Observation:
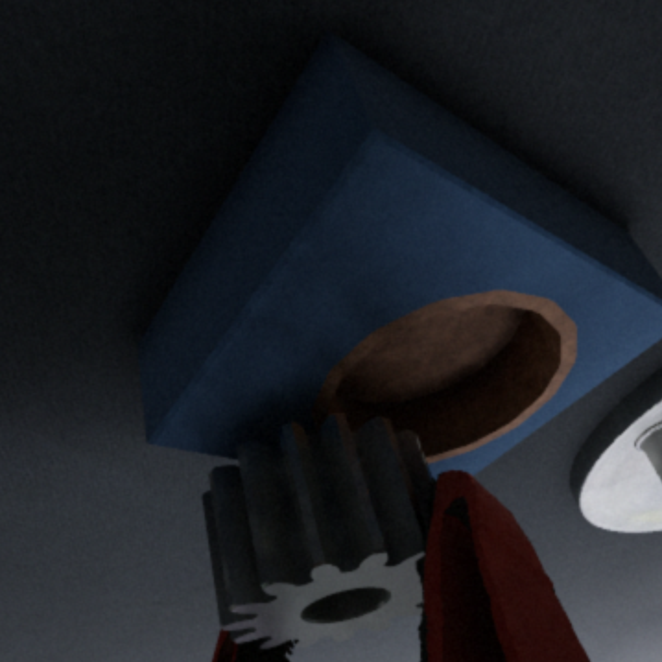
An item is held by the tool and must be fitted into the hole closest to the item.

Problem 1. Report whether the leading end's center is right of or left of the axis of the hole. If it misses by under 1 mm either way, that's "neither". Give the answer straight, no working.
Left
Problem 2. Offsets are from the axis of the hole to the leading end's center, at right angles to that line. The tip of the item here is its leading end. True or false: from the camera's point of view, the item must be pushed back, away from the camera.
False
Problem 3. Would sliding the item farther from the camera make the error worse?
Yes
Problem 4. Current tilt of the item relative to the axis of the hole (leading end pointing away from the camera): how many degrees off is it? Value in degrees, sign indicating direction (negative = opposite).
-1
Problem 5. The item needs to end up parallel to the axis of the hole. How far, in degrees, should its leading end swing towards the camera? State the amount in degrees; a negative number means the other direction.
-1
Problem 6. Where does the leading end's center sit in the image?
(314, 479)
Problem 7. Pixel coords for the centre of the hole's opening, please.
(444, 393)
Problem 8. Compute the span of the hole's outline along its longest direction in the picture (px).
248 px
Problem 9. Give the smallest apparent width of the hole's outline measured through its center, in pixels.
132 px
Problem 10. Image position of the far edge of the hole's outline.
(451, 450)
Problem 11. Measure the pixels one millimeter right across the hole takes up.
5.7
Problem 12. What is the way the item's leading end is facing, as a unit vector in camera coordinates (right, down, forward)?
[-0.21, -0.82, 0.53]
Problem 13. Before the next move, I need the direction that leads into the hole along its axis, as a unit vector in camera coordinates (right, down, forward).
[-0.21, -0.82, 0.53]
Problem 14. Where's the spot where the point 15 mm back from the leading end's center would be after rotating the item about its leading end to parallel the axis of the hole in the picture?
(332, 551)
